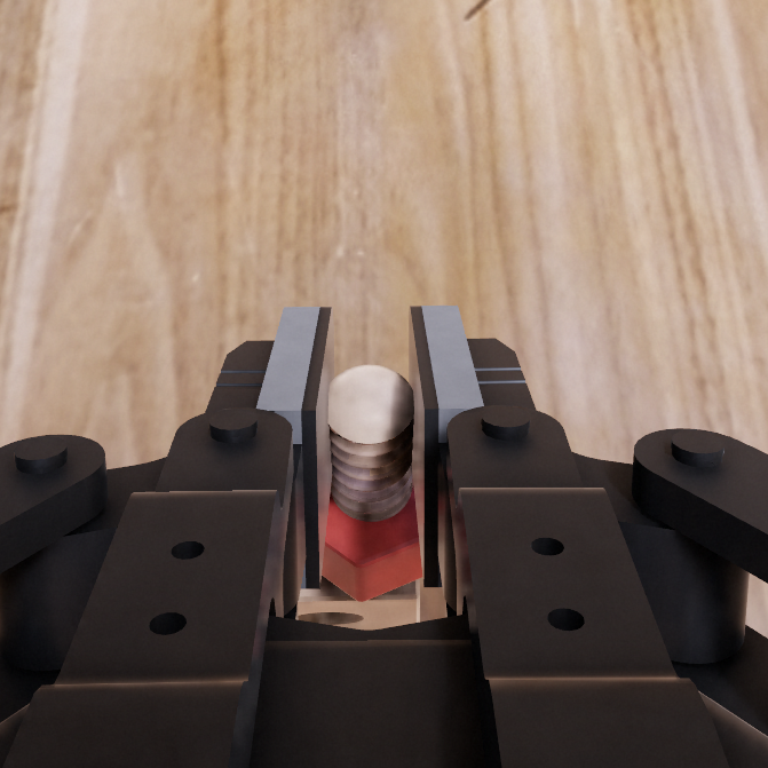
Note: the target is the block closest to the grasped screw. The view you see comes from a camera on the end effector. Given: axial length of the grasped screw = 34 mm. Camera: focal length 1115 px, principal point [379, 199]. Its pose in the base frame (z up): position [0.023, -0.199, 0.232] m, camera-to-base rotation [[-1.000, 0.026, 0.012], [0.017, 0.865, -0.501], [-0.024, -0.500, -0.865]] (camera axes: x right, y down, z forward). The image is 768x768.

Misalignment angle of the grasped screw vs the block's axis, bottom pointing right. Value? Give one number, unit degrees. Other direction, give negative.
-1
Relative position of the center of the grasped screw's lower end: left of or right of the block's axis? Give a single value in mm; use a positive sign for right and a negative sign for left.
8
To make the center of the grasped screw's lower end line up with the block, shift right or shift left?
left
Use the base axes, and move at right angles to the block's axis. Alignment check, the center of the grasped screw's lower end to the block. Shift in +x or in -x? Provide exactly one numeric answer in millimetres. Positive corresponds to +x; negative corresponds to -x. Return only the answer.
8
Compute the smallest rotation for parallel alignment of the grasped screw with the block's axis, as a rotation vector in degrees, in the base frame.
[-14, 1, 0]
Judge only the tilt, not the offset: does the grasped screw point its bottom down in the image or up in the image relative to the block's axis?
down
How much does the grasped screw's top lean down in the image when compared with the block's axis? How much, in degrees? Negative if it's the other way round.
-14
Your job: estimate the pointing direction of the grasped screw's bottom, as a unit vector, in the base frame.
[0.02, 0.24, -0.97]
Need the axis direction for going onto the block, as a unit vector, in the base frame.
[0.00, 0.00, -1.00]
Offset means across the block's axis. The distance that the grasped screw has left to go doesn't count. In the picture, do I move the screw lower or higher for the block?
Move it higher in the picture.
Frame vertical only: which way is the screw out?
Toward the bottom
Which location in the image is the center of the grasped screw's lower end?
[371, 523]
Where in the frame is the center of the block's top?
[322, 501]
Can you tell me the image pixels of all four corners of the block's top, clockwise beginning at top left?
[232, 412], [414, 408], [421, 599], [222, 603]
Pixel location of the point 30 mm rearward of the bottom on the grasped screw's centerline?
[369, 415]
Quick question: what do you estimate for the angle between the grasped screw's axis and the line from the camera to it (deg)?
27 degrees
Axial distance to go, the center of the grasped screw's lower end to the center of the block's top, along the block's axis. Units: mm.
4 mm
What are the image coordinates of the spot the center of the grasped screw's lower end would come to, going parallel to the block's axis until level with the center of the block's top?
[372, 530]
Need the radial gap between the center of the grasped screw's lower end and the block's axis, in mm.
9 mm
